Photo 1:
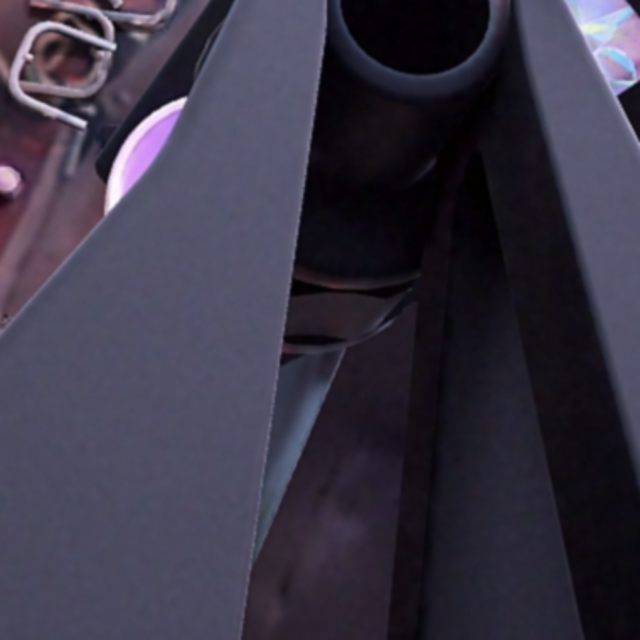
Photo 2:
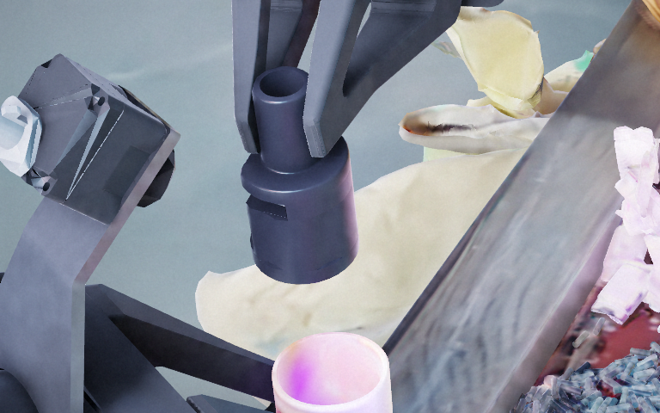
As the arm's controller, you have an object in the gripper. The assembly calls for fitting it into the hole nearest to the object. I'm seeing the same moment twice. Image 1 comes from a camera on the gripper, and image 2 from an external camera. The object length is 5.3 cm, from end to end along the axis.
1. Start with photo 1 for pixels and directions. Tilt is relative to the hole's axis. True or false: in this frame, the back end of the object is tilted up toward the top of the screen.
True
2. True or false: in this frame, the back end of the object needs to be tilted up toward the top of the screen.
False
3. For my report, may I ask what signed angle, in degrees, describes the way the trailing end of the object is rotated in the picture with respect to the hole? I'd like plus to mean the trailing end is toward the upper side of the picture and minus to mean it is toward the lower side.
+6°
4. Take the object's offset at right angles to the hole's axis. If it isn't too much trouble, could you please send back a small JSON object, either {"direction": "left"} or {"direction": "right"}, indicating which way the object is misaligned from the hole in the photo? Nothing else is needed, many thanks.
{"direction": "right"}
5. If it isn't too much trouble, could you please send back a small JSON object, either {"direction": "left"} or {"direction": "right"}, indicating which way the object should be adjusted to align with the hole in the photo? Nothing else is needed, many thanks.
{"direction": "left"}
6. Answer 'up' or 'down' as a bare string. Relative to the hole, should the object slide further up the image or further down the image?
up
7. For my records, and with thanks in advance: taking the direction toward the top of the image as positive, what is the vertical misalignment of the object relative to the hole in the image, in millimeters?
-7.5 mm
